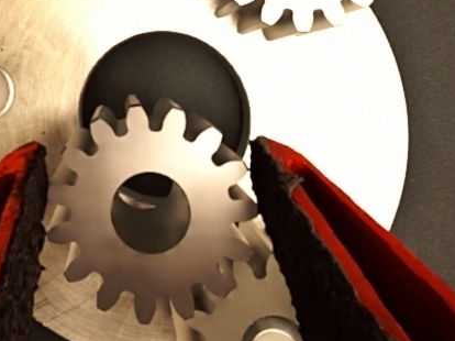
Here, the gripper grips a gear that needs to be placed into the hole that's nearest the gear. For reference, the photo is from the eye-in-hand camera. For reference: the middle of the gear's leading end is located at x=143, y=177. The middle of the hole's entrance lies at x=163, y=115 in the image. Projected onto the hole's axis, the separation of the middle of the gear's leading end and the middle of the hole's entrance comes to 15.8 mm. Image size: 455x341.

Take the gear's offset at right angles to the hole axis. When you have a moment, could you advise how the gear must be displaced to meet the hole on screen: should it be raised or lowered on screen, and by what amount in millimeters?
Raised, 14 mm

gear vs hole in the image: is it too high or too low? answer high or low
low
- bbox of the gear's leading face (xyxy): [62, 94, 227, 263]
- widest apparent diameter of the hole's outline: 176 px
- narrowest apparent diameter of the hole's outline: 169 px
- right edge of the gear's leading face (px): x=227, y=178
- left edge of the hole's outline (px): x=78, y=115
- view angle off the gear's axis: 15.1°
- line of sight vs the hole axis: 6.4°
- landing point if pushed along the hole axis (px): x=141, y=165
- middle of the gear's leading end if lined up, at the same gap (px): x=168, y=121
